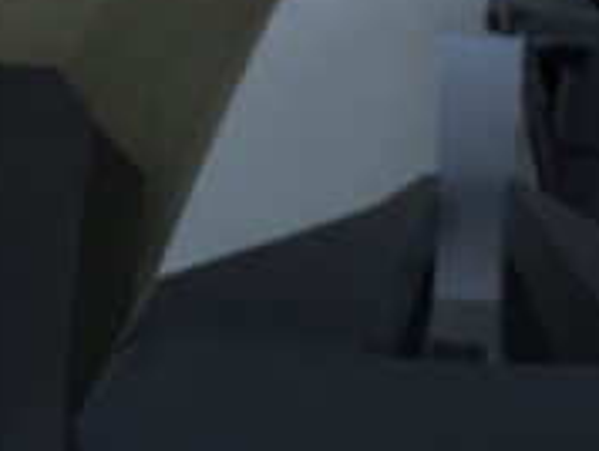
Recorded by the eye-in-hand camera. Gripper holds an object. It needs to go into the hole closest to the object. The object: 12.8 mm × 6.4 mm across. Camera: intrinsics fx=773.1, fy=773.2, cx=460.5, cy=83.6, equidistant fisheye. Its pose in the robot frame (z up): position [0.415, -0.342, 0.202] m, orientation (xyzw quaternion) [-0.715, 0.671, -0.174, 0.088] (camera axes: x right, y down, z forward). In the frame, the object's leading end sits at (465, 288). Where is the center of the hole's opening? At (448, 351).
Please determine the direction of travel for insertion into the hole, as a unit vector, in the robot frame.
[-0.84, 0.07, -0.54]
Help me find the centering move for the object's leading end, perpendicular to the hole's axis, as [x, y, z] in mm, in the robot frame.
[2.3, 0.0, -3.6]
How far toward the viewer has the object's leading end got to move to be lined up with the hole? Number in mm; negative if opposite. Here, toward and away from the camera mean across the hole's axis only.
-4.2
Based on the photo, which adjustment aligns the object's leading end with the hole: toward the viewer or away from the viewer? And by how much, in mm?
away, 4.2 mm
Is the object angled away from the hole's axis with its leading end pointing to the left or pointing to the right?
right
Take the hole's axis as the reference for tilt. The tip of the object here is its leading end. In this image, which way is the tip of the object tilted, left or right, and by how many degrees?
Right, 6 degrees
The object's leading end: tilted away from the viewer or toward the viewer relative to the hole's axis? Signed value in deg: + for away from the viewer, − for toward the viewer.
12
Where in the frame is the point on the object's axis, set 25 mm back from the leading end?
(473, 173)
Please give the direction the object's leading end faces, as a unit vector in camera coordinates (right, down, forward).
[-0.05, 0.92, 0.38]
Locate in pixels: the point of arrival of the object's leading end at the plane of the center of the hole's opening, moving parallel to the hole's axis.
(450, 362)
